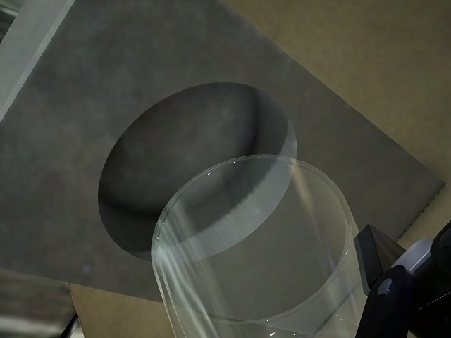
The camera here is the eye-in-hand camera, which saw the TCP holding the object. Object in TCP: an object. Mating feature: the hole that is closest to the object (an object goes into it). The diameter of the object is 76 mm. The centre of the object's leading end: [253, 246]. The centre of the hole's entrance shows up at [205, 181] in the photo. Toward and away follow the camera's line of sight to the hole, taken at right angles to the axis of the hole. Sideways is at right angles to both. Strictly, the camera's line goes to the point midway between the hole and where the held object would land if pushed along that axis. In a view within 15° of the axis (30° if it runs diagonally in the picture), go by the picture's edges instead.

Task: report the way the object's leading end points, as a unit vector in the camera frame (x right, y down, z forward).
[-0.16, -0.43, 0.89]
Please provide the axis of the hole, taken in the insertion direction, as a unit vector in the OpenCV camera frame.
[-0.42, -0.53, 0.74]
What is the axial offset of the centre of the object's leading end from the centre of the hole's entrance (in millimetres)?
17.4 mm
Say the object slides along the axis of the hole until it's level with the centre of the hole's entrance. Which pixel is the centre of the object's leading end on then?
[233, 218]
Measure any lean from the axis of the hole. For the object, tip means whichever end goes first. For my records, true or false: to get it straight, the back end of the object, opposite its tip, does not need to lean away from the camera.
False
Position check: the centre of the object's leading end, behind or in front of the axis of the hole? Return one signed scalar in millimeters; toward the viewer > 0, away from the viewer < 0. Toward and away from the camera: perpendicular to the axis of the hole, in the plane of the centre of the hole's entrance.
-25.1
